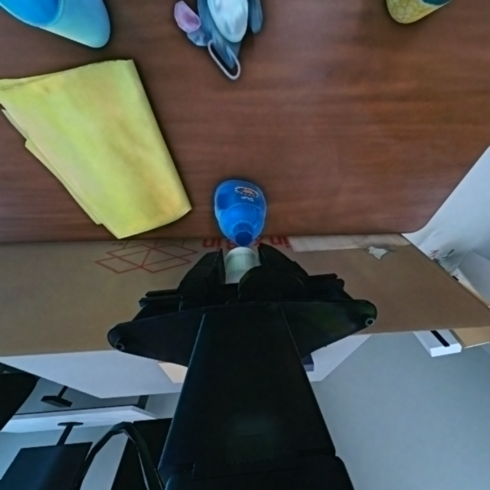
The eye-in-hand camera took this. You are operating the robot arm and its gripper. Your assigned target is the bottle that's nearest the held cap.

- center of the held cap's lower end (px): [241, 259]
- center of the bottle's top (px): [243, 238]
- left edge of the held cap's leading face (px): [225, 261]
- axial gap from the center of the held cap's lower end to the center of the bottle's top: 31.7 mm
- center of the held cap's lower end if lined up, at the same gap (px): [246, 261]
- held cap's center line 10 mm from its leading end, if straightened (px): [242, 268]
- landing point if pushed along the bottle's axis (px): [240, 237]
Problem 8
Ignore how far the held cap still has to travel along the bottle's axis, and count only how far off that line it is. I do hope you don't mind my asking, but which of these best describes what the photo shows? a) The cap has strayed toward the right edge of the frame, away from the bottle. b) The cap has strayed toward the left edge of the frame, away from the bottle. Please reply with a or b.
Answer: b
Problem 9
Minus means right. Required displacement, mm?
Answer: -3.5 mm
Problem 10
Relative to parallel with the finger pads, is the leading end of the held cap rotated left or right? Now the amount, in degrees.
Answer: 0°
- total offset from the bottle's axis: 4.0 mm
